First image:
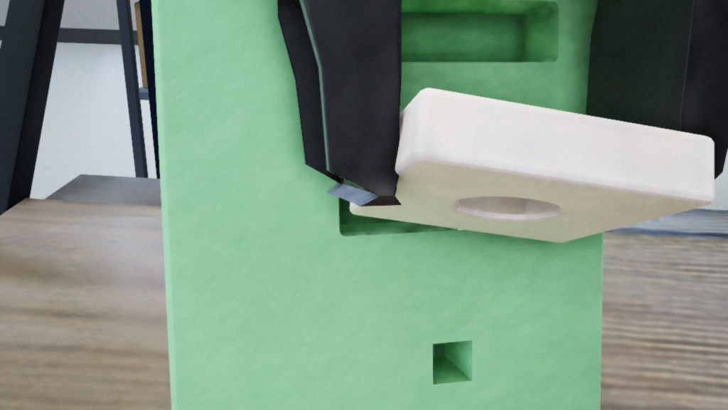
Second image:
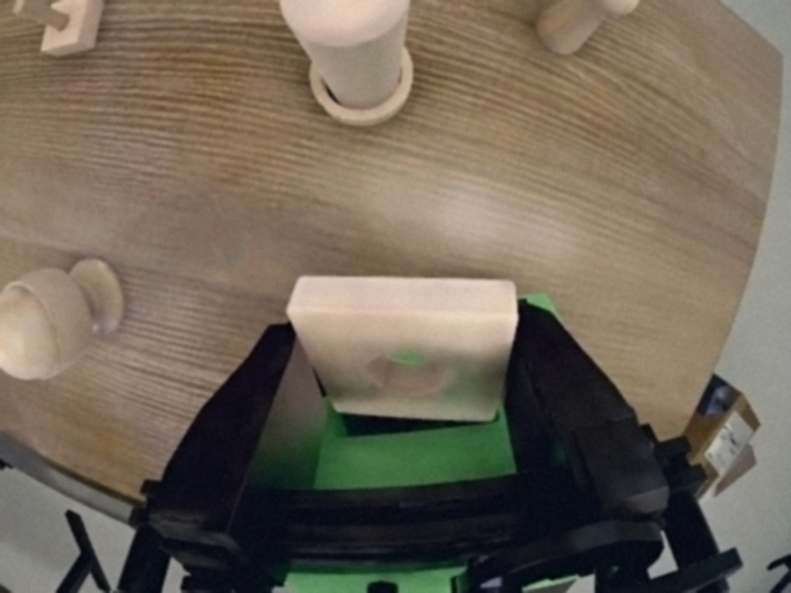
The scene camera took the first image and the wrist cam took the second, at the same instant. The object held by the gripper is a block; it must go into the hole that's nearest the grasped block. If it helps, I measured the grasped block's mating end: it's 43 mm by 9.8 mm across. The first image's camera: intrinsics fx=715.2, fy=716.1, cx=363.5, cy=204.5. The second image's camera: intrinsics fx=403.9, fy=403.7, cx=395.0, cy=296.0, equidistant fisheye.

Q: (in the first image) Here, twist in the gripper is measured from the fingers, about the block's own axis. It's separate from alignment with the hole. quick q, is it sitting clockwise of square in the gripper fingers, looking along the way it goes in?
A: yes
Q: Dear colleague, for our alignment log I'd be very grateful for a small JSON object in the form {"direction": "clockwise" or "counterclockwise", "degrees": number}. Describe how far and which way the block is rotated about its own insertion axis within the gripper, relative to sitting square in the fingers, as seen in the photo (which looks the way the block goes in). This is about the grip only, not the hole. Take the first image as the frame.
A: {"direction": "clockwise", "degrees": 9.6}
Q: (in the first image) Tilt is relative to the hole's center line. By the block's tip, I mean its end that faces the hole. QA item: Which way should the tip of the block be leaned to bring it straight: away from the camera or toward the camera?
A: The tip should be leaned 4.3° toward the camera.
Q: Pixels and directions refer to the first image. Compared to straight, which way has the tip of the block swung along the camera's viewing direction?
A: Away from the camera
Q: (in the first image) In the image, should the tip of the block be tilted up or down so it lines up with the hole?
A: up
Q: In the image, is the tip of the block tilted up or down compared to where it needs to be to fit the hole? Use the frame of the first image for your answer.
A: down
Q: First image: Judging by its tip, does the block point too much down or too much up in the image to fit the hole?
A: down
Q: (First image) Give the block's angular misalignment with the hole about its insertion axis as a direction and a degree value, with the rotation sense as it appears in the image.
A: clockwise 10.4 deg
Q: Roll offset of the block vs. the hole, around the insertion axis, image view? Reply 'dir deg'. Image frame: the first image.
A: cw 10.4
